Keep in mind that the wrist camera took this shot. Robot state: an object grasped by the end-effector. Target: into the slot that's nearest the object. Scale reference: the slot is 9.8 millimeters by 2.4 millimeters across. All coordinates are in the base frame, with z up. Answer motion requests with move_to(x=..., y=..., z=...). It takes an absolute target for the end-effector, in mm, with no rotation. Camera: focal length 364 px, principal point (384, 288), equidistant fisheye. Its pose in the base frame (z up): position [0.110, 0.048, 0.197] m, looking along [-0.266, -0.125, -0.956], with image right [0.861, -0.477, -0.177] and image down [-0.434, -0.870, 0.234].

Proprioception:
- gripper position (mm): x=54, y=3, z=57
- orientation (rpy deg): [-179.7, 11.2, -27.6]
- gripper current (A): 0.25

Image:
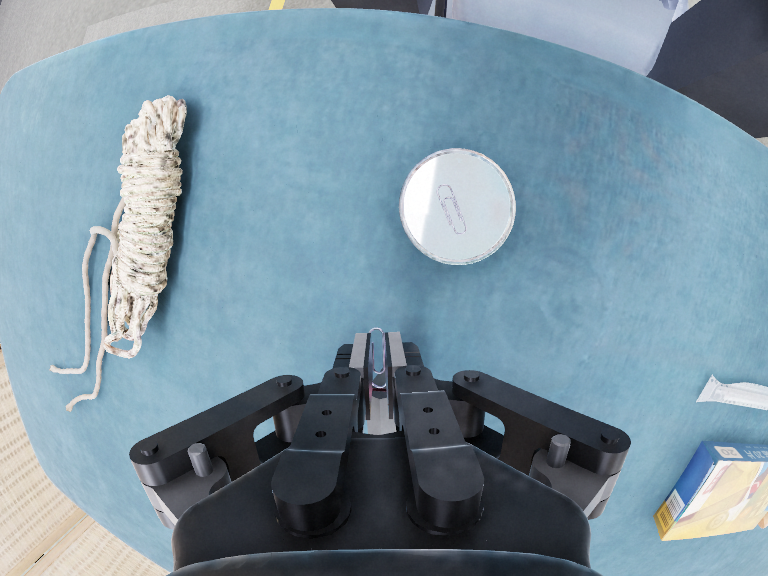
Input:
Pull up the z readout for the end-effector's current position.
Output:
57
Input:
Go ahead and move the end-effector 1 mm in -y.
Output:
move_to(x=54, y=2, z=57)
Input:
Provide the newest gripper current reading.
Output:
0.25 A
